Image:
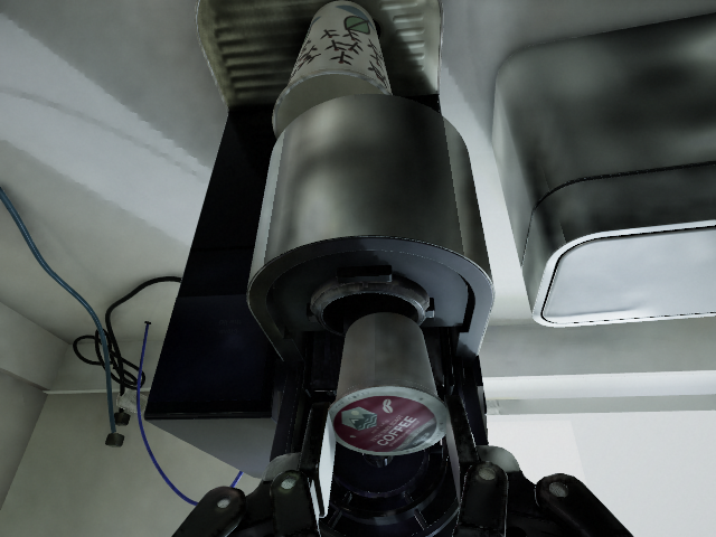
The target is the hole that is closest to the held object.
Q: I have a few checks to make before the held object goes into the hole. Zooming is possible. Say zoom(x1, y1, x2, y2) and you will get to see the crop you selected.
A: zoom(260, 260, 480, 480)
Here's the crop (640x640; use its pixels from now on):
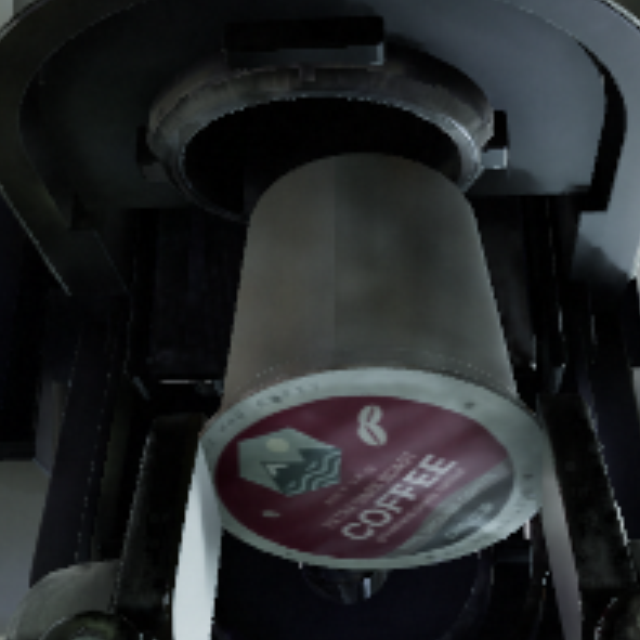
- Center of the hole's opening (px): (320,168)
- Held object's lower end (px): (361,231)
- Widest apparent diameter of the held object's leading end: 227 px
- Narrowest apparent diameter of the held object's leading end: 153 px
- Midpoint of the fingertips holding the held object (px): (370,446)
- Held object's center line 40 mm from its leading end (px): (370,447)
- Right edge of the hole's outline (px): (460,167)
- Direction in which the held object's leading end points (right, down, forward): [0.01, -0.63, 0.78]
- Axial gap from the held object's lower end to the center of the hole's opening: 10 mm
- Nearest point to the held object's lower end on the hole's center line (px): (321,222)
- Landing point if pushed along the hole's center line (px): (360,177)
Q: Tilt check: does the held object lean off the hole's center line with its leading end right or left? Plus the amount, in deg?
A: Left, 1 degree
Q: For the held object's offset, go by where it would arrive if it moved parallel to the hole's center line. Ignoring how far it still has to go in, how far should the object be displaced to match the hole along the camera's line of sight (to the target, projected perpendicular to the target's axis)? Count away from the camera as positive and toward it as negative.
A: -4 mm
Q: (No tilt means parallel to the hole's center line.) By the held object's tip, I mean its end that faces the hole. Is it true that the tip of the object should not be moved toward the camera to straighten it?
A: No
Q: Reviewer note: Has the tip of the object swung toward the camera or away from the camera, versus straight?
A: The tip has swung 17° away from the camera.
